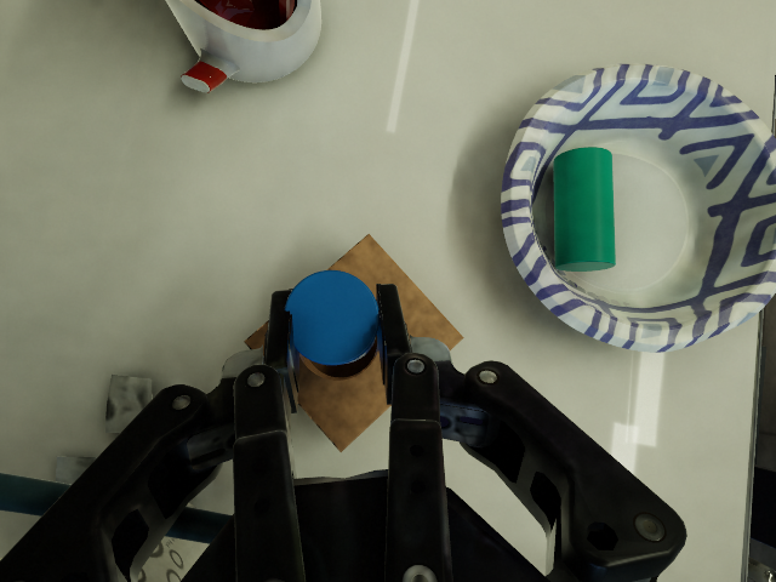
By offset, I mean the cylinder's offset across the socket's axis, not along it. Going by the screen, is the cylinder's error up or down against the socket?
The error is up on the screen.
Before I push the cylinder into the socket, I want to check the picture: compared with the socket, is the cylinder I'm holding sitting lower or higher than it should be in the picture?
higher
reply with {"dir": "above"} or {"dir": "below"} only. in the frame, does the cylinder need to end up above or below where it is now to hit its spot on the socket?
{"dir": "below"}
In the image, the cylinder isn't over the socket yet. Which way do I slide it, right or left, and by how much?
Left, 1.6 mm
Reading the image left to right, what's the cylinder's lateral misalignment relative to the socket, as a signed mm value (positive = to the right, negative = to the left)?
+1.6 mm
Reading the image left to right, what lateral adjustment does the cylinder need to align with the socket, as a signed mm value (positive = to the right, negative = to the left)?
-1.6 mm
